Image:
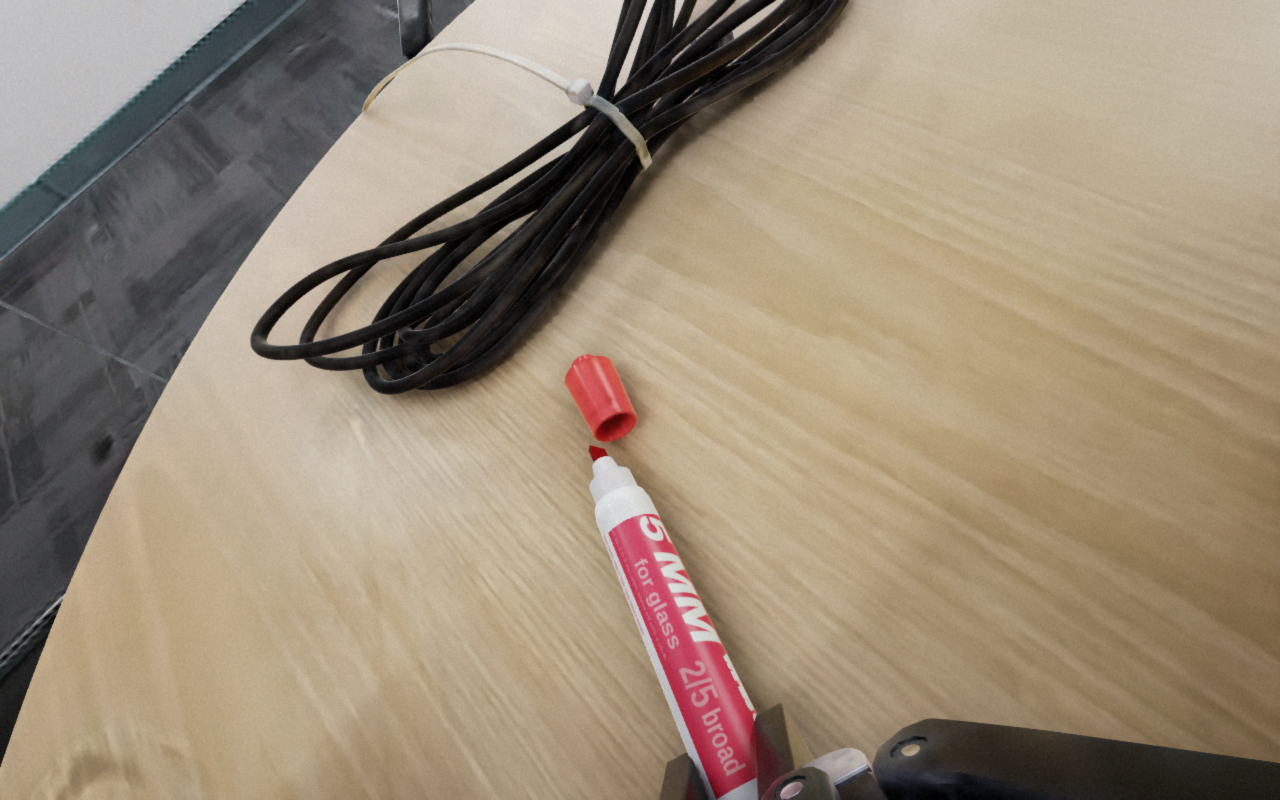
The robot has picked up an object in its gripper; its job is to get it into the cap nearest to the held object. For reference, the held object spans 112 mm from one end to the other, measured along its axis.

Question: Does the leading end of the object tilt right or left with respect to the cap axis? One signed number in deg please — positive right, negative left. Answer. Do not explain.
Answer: +0.6

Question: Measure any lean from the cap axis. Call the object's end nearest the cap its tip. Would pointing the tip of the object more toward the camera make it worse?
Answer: No

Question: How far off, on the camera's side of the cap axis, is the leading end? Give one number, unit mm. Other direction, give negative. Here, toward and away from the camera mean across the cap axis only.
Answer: +5.8

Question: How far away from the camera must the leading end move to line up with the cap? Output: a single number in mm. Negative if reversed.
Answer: +5.8

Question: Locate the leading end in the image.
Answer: [592, 447]

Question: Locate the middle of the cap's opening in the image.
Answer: [615, 427]

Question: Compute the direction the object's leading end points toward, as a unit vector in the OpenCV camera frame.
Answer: [-0.38, -0.71, 0.59]

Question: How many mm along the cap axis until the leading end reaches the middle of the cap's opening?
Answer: 6.4 mm

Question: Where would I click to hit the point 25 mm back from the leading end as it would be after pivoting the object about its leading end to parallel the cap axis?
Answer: [624, 516]

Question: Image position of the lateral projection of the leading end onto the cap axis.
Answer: [623, 443]

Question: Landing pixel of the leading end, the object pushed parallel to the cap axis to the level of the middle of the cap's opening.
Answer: [585, 430]
